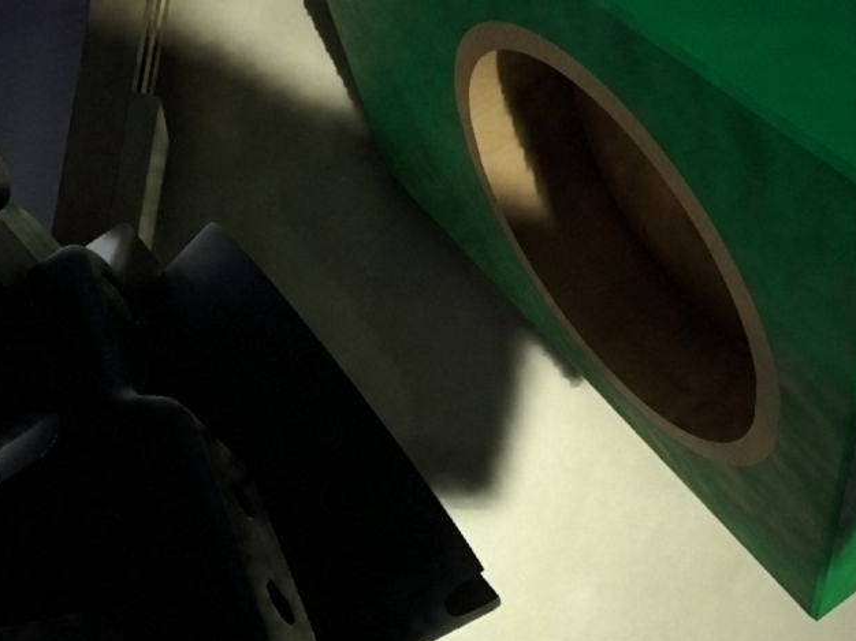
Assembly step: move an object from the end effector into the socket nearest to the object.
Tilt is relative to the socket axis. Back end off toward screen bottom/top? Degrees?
Toward screen bottom, 3.9°
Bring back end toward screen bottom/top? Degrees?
Toward screen top, 3.9°
